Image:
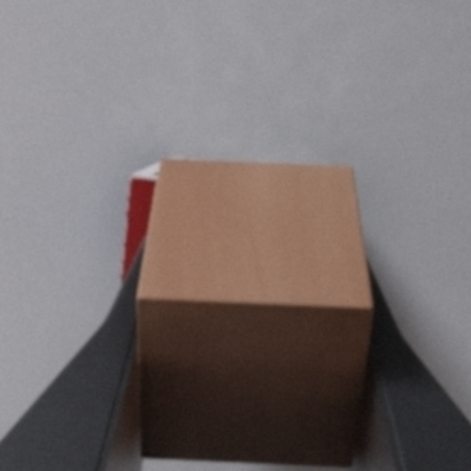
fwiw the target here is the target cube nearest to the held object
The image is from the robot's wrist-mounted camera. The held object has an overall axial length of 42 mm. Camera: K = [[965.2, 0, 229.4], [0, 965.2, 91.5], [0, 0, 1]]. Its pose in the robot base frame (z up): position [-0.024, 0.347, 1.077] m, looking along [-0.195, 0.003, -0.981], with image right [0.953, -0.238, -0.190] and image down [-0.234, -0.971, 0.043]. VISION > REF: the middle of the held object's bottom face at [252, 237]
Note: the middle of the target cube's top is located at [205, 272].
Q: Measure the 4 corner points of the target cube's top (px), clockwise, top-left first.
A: [128, 174], [302, 195], [285, 374], [112, 346]
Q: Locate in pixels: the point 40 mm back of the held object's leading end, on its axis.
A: [250, 379]
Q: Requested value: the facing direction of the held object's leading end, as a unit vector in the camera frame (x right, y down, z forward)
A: [0.03, -0.49, 0.87]
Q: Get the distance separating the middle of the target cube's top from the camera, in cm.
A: 22.3 cm
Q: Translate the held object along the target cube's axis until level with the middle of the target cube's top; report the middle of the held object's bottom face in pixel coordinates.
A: [262, 225]
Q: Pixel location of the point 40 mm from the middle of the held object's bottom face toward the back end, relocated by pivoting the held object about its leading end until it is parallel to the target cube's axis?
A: [213, 282]
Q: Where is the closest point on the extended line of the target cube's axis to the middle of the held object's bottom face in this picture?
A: [192, 287]
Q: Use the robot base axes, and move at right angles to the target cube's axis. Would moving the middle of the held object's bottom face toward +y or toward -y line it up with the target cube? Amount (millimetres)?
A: -y, 7.7 mm
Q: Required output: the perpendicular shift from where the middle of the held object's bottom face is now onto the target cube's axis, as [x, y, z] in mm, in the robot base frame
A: [-15.4, -7.7, 0.0]
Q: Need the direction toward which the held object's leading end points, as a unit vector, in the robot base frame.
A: [-0.03, 0.47, -0.88]
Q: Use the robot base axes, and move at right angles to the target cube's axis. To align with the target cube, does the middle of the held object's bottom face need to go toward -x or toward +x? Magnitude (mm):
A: -x, 15.4 mm
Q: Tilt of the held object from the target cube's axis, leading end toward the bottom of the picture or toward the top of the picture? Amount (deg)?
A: up, 27 deg
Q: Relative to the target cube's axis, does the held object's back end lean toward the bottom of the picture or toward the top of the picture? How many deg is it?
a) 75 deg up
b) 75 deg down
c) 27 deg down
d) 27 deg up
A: c
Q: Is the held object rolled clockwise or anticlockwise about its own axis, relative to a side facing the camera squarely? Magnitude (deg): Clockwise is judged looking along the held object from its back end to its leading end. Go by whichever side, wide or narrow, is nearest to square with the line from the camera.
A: clockwise, 2 deg
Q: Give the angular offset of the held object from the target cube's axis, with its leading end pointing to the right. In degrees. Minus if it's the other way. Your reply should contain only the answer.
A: -8
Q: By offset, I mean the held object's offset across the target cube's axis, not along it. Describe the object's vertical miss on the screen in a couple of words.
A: Too far up
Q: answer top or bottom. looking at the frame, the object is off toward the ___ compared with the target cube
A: top
